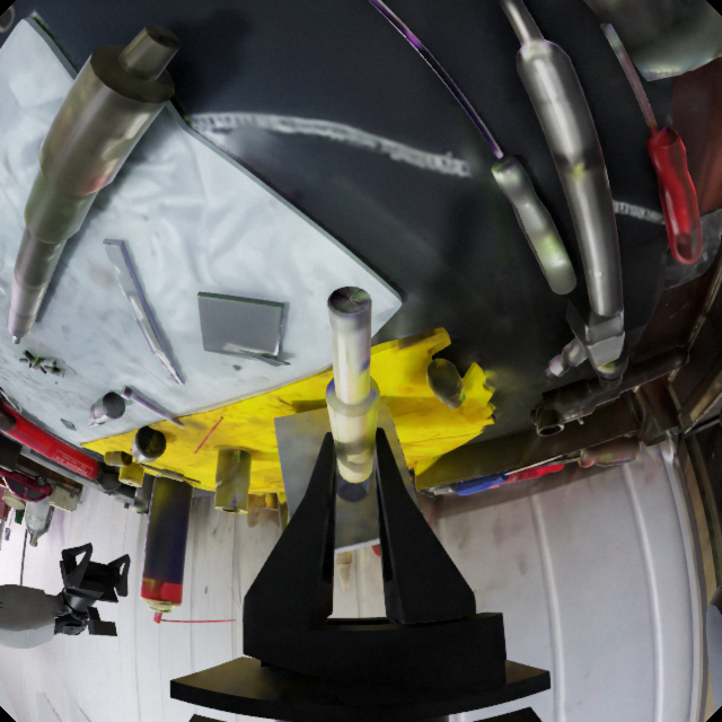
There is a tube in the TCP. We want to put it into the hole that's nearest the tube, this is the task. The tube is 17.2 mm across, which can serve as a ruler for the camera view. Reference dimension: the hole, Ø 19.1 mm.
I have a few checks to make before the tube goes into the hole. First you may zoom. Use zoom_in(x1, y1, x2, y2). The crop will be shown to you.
zoom_in(320, 380, 450, 510)
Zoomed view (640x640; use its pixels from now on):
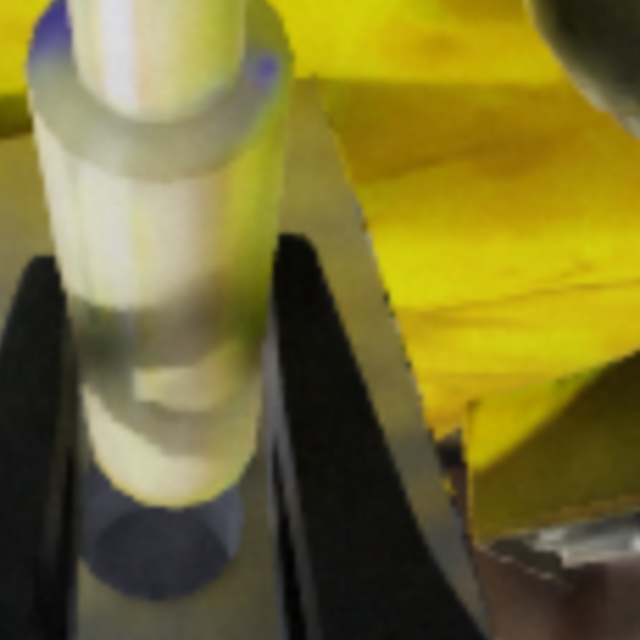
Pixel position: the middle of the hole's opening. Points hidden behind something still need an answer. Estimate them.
(156, 517)
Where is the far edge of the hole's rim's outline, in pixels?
(155, 435)
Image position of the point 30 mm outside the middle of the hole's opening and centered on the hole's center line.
(153, 440)
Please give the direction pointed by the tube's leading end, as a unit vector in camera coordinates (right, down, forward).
[0.00, 0.58, 0.81]
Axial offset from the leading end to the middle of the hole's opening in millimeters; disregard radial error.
Unclear from nearly end-on: roughly 4 to 24 mm. A look from the side would help.
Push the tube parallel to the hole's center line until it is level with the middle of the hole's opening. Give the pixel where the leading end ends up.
(173, 467)
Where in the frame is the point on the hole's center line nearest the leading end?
(155, 484)
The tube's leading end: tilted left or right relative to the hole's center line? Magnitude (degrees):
1° right
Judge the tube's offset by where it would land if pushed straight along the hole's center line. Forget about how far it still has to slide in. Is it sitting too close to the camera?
No
